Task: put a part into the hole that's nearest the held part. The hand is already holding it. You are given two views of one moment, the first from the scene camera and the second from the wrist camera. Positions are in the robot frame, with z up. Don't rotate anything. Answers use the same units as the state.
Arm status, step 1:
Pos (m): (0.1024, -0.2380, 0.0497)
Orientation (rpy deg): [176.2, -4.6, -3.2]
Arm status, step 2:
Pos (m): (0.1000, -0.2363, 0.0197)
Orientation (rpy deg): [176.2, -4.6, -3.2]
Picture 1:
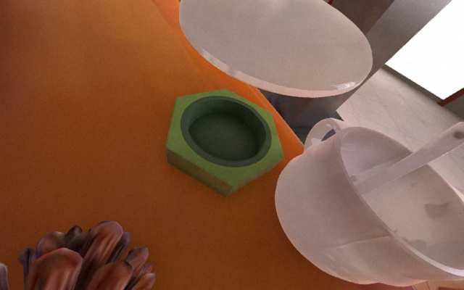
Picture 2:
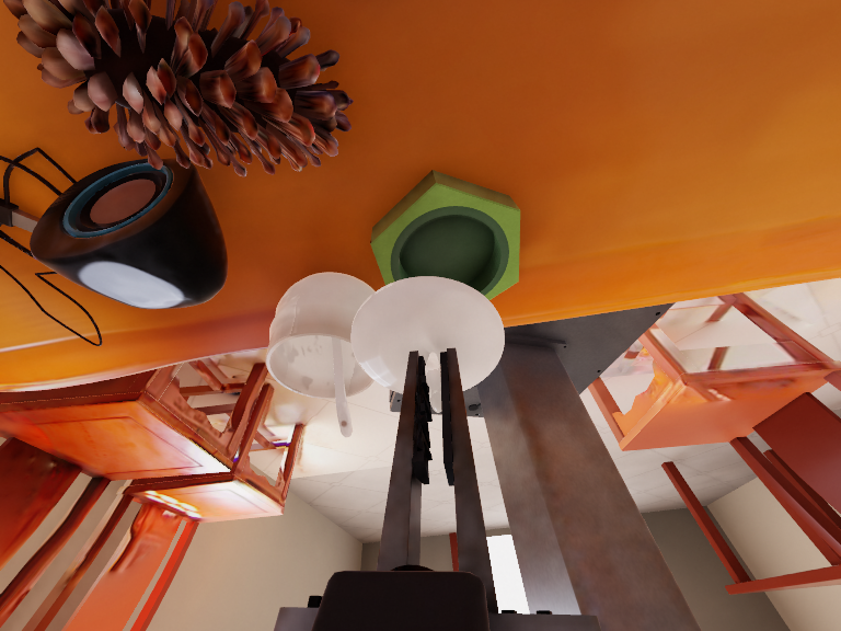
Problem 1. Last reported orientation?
[176.2, -4.6, -3.2]
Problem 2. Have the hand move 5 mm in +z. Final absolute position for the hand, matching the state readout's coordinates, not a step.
(0.1000, -0.2363, 0.0247)
